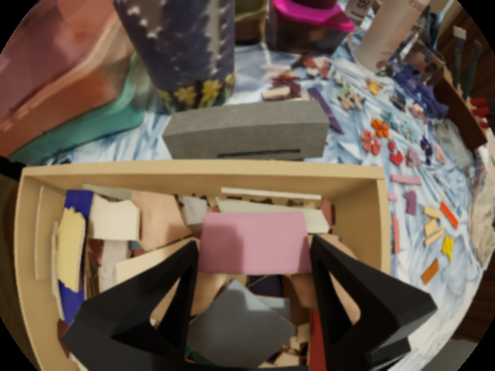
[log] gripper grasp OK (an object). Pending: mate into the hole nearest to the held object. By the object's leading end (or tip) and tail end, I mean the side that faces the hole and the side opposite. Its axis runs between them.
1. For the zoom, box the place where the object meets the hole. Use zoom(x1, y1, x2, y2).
zoom(190, 100, 380, 290)
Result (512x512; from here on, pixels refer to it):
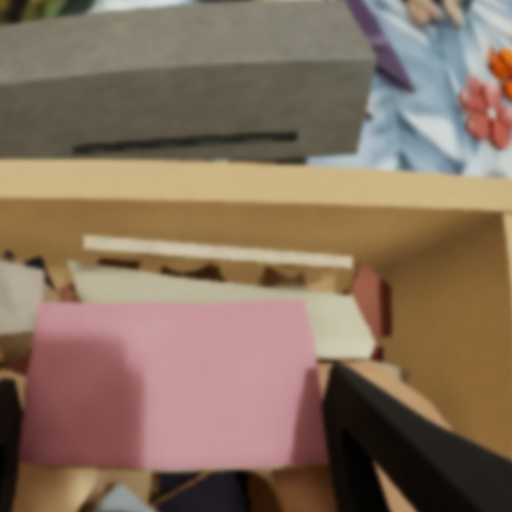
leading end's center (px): (171, 304)
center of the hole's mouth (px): (183, 142)
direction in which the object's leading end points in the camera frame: [0.01, -0.79, 0.61]
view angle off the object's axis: 61°
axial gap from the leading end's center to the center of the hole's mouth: 0.053 m
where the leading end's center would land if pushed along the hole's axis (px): (169, 159)
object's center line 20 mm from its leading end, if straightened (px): (171, 377)
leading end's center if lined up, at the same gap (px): (189, 289)

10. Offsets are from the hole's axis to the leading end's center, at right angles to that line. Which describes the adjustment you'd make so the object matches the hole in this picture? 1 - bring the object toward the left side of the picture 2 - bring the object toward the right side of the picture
2

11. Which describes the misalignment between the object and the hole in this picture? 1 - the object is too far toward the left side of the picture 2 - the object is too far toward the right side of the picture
1

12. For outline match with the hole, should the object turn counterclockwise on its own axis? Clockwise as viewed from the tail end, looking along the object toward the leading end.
yes

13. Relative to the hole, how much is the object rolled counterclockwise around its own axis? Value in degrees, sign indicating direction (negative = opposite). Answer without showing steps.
-4

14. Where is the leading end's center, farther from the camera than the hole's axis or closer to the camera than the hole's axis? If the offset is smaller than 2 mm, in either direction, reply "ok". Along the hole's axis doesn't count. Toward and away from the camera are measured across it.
farther

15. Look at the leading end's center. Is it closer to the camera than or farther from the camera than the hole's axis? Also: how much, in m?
0.007 m farther
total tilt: 1°
